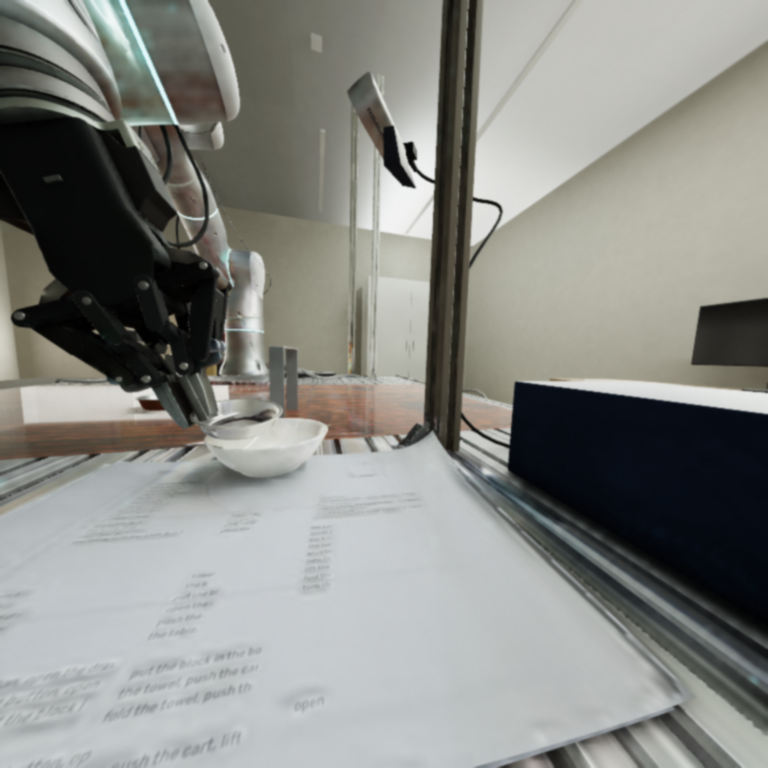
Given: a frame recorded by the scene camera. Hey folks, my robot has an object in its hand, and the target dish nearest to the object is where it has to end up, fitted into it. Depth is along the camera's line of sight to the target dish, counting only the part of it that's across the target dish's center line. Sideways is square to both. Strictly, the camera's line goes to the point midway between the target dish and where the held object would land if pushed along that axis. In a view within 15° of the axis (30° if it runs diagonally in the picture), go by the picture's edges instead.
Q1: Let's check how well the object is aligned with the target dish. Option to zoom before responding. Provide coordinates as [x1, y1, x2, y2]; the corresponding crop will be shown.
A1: [30, 240, 430, 640]
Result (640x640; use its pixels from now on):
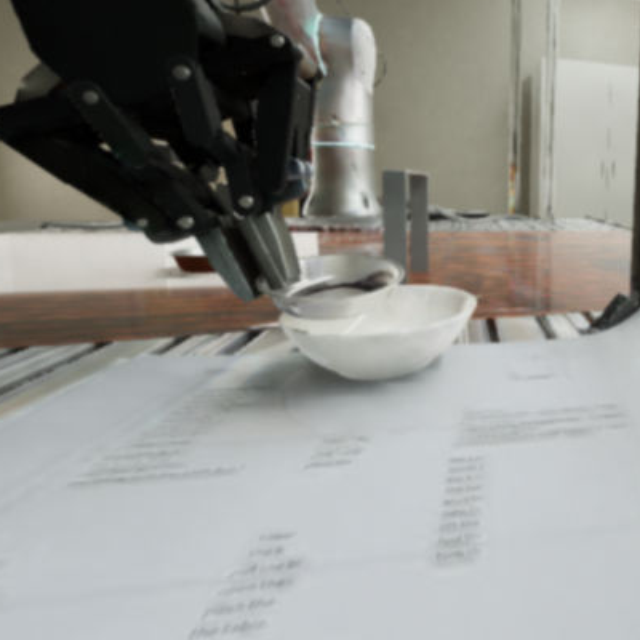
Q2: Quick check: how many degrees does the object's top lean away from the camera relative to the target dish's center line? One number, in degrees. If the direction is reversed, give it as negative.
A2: -10
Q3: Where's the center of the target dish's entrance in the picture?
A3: (386, 305)
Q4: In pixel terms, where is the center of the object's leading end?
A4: (336, 301)
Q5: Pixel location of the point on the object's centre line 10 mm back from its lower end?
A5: (336, 283)
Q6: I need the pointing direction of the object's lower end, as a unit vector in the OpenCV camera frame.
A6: [-0.12, 0.96, 0.25]
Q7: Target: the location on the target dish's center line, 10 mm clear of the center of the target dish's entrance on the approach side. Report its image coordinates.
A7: (385, 288)
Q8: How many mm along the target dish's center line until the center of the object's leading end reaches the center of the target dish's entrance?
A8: 7.7 mm
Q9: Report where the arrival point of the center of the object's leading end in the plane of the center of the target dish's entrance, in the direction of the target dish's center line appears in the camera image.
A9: (337, 316)
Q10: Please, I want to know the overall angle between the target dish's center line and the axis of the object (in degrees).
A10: 10
